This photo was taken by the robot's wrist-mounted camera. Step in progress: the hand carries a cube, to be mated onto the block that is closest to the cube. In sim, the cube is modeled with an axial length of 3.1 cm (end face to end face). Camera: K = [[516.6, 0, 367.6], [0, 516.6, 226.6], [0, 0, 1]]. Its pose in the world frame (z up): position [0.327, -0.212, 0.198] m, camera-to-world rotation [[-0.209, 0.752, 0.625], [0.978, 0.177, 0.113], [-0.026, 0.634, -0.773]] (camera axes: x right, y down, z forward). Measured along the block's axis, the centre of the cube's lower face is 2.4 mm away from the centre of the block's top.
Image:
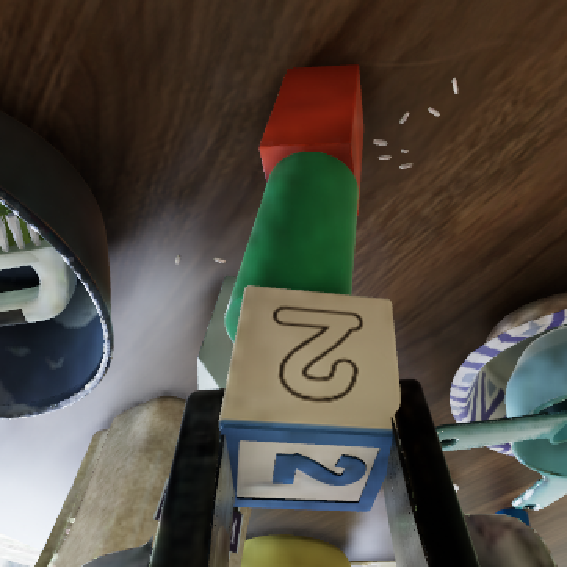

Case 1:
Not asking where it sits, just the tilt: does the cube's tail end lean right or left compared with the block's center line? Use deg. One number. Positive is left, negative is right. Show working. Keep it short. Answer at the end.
Leading end at (311, 336)
30 mm back along its center line: (304, 469)
If it were straight, that would be at (293, 468)
The difference has a component of 11.0 px right
At about 5.53 px/mm, that's 11.0 / 5.53 = 2.0 mm
Its tail end leans asin(2.0 / 30) = 4° that way, so its leading end points left
So: -4
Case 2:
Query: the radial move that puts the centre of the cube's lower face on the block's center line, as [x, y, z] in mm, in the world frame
[3.3, -5.8, 0.0]
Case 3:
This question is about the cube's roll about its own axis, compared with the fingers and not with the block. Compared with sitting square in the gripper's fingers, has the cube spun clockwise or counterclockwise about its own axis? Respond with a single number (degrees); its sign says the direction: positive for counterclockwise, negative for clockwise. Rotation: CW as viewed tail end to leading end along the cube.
-6
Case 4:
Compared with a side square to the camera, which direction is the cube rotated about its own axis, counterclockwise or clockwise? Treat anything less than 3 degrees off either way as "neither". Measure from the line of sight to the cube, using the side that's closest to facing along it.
clockwise
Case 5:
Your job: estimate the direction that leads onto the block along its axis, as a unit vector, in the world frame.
[0.00, 0.00, -1.00]
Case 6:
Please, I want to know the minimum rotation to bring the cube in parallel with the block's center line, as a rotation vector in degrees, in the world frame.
[4, 0, 0]
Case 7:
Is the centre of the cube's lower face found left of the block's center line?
no
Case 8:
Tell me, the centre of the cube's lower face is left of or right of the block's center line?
right
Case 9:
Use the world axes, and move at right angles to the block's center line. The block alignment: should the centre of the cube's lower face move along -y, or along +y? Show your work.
Move right ≈ -5.9 mm, along [-0.02, 1.00, 0.00]
Move farther from the camera ≈ 3.2 mm, along [1.00, 0.02, 0.00]
y: -5.9 × 1.0 + 3.2 × 0.02 = -5.8 mm
So: -y
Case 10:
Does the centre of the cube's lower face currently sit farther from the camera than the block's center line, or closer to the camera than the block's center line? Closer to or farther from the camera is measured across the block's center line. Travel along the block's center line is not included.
closer
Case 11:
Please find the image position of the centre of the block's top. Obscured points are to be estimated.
(286, 333)
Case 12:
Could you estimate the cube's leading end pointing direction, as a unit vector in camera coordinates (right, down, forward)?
[-0.04, -0.64, 0.77]
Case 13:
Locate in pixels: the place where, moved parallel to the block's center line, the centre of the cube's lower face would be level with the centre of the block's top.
(312, 328)
